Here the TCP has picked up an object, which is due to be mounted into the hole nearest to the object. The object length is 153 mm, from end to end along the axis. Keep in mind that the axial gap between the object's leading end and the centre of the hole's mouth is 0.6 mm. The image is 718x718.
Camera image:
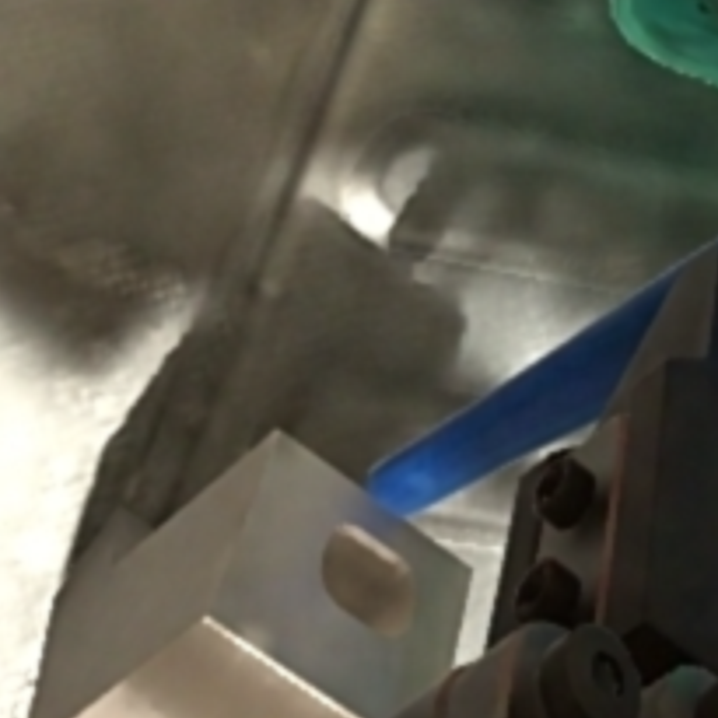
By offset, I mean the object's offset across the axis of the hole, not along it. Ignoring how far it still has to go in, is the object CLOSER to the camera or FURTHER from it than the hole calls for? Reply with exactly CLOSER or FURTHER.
FURTHER
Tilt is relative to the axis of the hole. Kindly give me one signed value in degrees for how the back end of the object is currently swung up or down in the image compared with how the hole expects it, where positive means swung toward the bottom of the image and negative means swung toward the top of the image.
+5°
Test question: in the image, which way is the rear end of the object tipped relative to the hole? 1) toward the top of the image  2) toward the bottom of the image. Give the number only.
2
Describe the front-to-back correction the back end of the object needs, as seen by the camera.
Leaning away from the camera
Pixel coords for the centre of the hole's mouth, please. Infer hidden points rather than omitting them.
(369, 580)
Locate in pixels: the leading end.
(387, 494)
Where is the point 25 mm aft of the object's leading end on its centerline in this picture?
(487, 436)
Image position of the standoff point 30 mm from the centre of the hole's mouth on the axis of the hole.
(514, 472)
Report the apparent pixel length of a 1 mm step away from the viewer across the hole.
5.8
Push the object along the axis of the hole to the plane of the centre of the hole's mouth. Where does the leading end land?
(384, 496)
